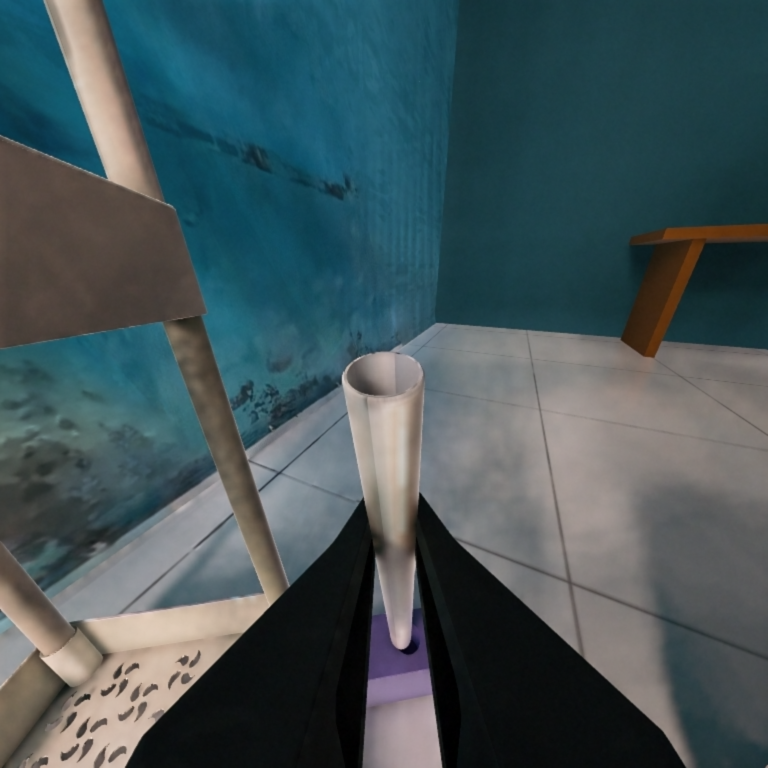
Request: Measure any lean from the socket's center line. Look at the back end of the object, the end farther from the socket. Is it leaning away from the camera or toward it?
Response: Toward it

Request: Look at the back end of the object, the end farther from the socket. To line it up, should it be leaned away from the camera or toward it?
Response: Away

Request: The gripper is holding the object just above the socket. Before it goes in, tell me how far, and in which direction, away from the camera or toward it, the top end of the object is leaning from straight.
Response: 14 degrees, toward the camera

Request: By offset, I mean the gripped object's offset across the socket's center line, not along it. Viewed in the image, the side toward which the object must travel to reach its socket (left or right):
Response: Right

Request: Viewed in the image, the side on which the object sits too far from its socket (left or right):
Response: Left

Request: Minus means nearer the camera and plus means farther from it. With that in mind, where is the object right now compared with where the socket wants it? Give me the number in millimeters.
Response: -1.4 mm
